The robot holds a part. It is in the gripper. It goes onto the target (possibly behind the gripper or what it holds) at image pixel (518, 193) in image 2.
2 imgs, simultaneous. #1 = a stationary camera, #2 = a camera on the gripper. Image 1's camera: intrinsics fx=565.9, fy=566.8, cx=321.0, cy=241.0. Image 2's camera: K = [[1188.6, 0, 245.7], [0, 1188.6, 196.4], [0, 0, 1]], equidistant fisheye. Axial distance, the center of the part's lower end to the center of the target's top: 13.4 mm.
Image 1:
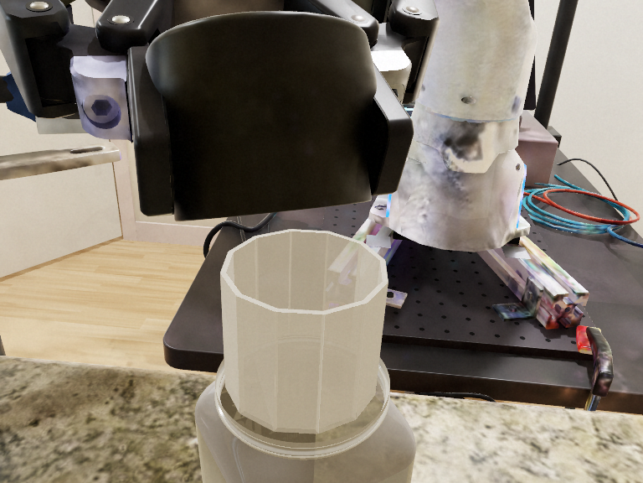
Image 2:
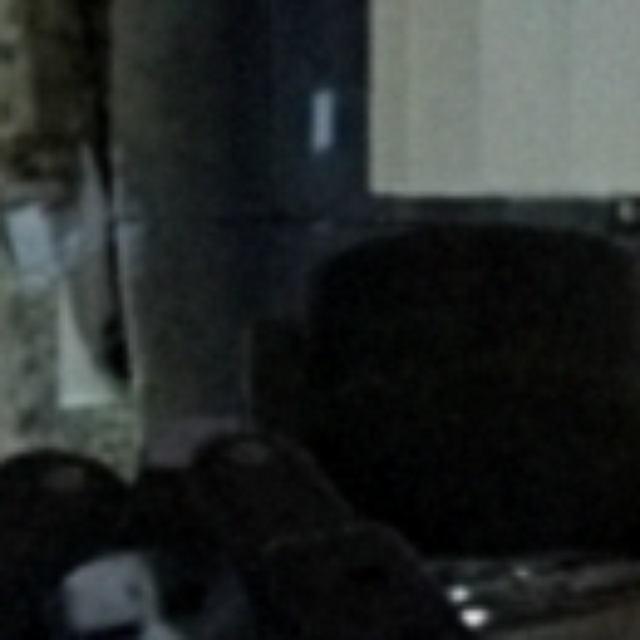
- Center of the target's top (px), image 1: x=305, y=266
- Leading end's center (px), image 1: x=274, y=211
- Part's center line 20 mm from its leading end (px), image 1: x=266, y=128
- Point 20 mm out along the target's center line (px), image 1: x=307, y=191
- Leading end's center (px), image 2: x=476, y=292
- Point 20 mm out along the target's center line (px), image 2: x=515, y=339
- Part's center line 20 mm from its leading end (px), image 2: x=483, y=439
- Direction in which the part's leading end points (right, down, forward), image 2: [0.02, -0.90, 0.44]
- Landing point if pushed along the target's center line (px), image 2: x=478, y=191
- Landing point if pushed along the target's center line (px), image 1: x=274, y=260
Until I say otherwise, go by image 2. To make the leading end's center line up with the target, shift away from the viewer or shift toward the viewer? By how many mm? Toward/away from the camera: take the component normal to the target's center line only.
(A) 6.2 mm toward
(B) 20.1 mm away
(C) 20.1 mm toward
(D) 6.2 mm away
D
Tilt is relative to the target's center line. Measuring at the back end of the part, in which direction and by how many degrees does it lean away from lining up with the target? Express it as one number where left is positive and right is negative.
-5°
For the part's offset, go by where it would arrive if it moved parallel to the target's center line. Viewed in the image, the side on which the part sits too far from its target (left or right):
Left
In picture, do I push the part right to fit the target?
Yes
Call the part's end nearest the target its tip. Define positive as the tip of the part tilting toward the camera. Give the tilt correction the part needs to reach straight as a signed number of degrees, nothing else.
24
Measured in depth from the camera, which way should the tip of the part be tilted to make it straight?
Toward the camera
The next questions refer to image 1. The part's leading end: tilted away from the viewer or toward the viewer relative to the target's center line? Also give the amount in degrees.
24° toward
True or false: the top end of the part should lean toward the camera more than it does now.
True
